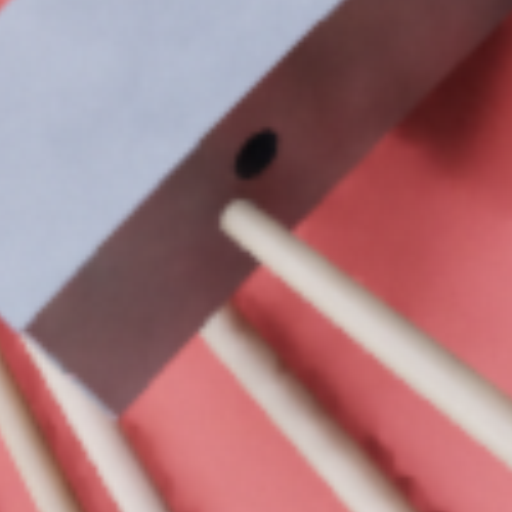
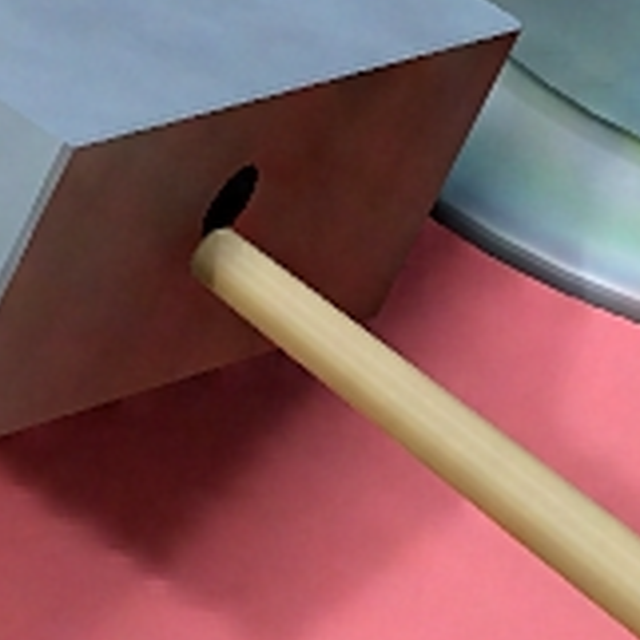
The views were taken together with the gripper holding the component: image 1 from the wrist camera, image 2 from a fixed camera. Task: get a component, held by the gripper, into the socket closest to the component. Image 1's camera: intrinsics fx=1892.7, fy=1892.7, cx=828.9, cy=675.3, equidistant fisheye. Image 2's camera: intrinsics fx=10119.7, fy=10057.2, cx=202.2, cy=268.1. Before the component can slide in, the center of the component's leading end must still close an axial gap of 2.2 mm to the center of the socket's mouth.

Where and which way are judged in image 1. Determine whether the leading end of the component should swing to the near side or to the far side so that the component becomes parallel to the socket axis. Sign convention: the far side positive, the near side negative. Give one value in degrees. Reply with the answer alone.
5.8
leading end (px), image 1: (232, 212)
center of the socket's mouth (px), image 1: (256, 154)
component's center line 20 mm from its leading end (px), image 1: (358, 311)
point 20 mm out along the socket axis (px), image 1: (374, 247)
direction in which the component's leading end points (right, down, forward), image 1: [-0.78, -0.61, 0.12]
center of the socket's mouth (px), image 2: (229, 203)
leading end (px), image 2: (205, 247)
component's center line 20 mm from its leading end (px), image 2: (421, 416)
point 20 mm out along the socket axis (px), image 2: (454, 350)
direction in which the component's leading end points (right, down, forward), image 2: [-0.76, -0.60, 0.27]
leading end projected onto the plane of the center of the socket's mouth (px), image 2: (179, 230)
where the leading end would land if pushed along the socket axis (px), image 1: (220, 202)
